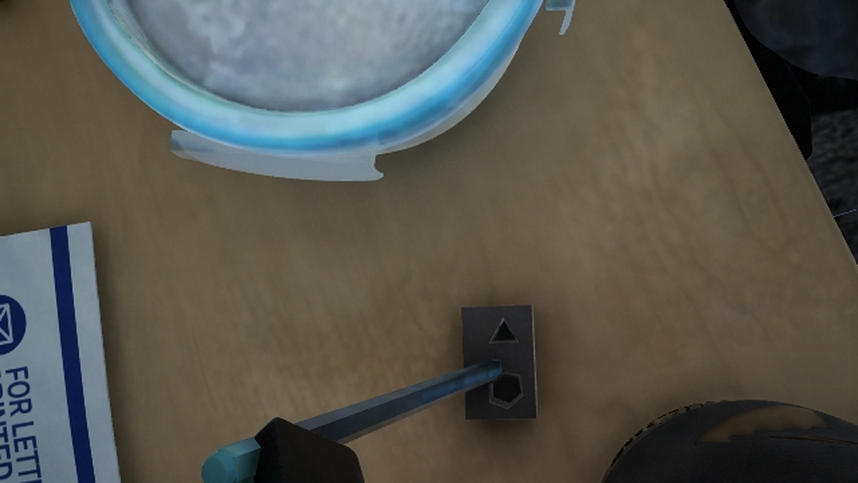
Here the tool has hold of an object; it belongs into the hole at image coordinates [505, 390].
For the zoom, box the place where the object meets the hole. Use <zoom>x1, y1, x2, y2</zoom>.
<zoom>430, 290, 570, 430</zoom>
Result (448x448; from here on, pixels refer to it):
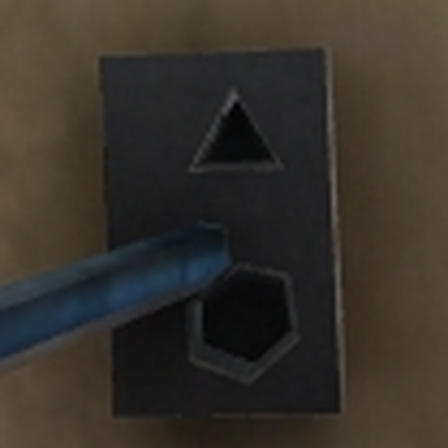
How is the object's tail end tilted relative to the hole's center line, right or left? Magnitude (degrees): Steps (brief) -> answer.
Leading end at [203, 254]
50 mm back along its center line: [38, 317]
If it were straight, that would be at [165, 298]
The difference has a component of 129.1 px left
At about 11.35 px/mm, that's 129.1 / 11.35 = 11.4 mm
Its tail end leans asin(11.4 / 50) = 13° that way, so its leading end points right
Answer: Left, 13 degrees
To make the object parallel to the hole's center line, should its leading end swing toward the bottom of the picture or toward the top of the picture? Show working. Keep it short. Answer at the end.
Leading end at [203, 254]
50 mm back along its center line: [38, 317]
If it were straight, that would be at [165, 298]
The difference has a component of 22.1 px toward the bottom of the picture
At about 11.53 px/mm, that's 22.1 / 11.53 = 1.9 mm
Its tail end leans asin(1.9 / 50) = 2° that way, so its leading end points toward the top of the picture
Answer: Down
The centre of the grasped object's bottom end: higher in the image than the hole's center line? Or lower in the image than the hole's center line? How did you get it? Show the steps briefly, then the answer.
Leading end at [203, 254], hole at [242, 323]
Gap along the axis ≈ 1.0 mm
Pushed straight in, it lands at [204, 254]
Its miss has a component of 69.1 px toward the top of the picture
Scale that way ≈ 9.52 px/mm
Offset = 69.1 / 9.52 = 7.3 mm
Answer: Higher
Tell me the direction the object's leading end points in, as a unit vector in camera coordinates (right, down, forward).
[0.37, 0.04, 0.93]
